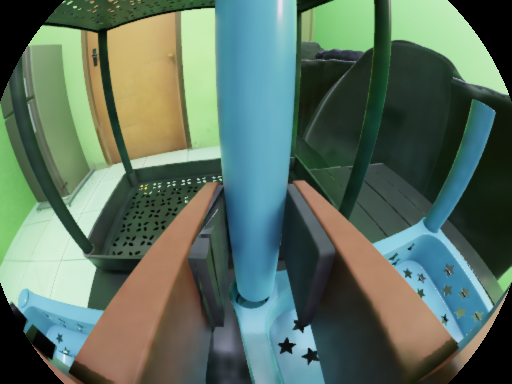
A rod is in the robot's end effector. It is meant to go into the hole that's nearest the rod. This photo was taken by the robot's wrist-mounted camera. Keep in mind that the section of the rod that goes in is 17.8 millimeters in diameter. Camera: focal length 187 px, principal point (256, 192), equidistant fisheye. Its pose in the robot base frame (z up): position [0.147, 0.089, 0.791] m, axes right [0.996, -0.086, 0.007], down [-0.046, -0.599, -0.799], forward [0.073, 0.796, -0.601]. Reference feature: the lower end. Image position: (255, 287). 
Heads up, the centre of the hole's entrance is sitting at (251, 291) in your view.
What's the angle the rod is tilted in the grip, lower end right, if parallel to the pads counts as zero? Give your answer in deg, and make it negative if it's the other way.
0
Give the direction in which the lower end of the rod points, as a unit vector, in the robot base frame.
[-0.01, -0.14, -0.99]
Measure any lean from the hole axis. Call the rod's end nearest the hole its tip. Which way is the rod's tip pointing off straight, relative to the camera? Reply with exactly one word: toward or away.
toward
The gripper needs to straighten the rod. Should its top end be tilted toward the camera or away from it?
toward
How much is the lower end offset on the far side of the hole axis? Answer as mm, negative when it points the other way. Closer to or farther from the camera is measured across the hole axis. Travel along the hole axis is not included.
0.3
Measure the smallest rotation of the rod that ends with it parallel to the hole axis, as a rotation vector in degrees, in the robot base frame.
[8, 0, 0]
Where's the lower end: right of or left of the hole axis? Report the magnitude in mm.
2.1 mm right
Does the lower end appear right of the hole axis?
yes
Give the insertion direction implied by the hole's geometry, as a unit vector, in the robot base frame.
[0.00, 0.00, -1.00]
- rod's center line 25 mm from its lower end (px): (255, 255)
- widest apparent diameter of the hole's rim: 38 px
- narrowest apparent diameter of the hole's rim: 33 px
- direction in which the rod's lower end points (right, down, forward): [0.00, 0.88, 0.48]
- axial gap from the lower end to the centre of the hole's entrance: 3.7 mm
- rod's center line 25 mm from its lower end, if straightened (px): (255, 262)
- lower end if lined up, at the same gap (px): (251, 288)
